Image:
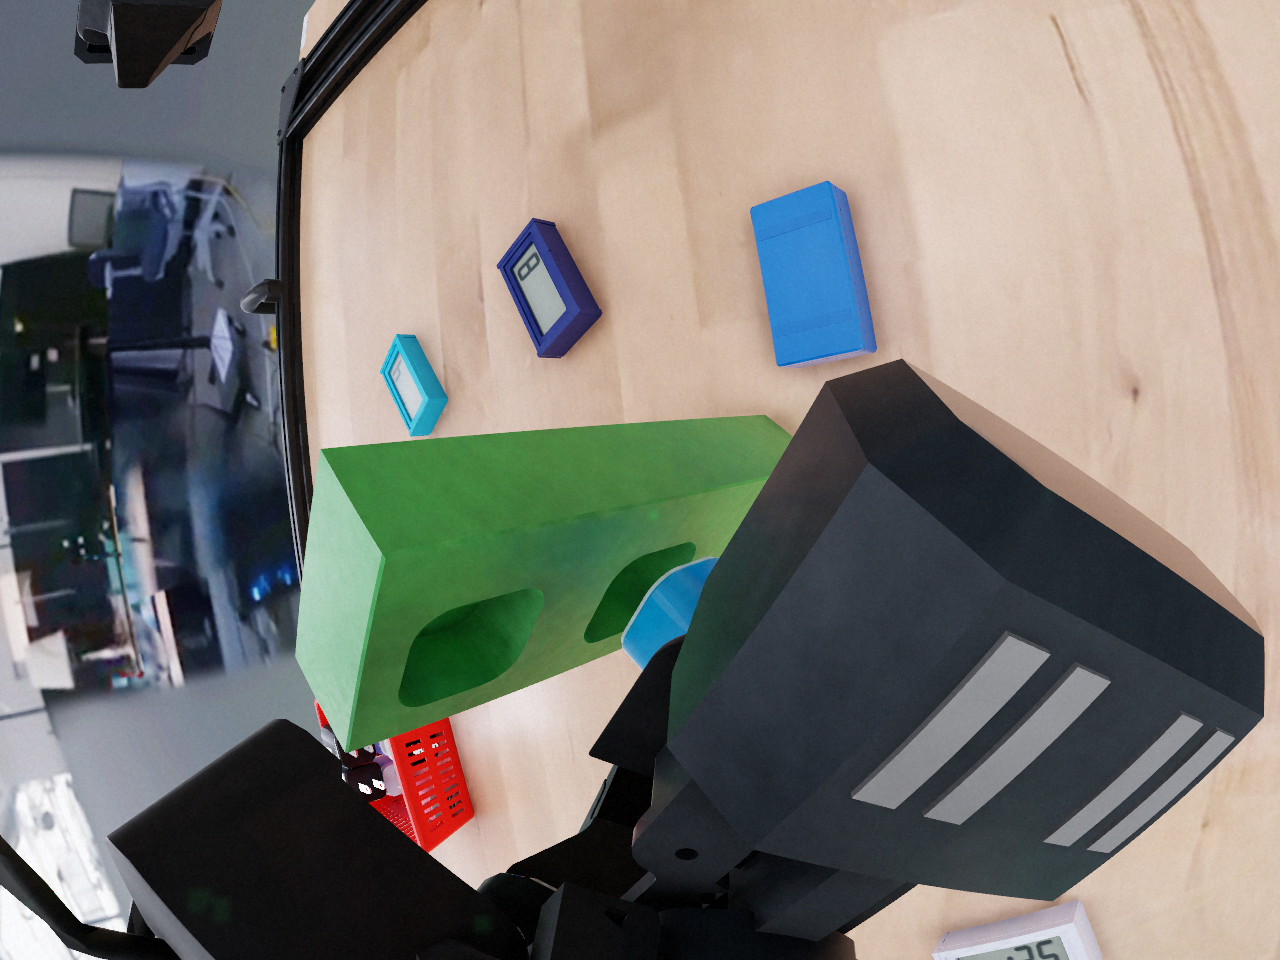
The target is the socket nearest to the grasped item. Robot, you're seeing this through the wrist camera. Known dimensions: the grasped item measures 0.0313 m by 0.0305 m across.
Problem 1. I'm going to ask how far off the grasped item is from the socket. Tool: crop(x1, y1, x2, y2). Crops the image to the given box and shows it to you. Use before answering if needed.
crop(490, 420, 780, 710)
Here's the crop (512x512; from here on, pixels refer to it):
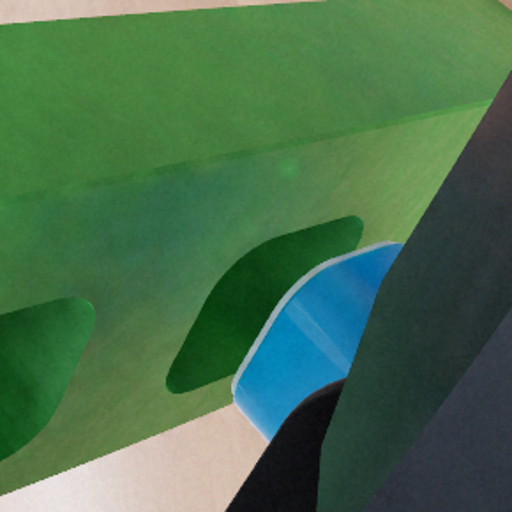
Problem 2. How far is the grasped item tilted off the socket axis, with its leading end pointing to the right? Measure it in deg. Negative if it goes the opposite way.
-1
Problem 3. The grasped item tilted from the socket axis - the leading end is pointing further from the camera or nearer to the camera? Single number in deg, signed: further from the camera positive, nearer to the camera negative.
-1
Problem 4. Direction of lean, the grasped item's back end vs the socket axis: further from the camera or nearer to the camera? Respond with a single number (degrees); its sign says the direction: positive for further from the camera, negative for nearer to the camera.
1
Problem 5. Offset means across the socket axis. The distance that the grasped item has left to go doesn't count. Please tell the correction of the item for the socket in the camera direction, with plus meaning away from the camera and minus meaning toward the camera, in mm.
+11.7 mm
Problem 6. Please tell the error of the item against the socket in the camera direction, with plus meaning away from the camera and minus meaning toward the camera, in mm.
-11.7 mm
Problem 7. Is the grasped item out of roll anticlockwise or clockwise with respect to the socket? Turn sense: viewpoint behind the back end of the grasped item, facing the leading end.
clockwise
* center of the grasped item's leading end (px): (310, 313)
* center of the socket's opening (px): (267, 305)
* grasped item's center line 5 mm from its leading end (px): (333, 335)
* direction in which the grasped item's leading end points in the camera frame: [-0.66, -0.60, 0.46]
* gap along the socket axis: 10.5 mm
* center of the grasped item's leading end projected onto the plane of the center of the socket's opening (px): (266, 268)
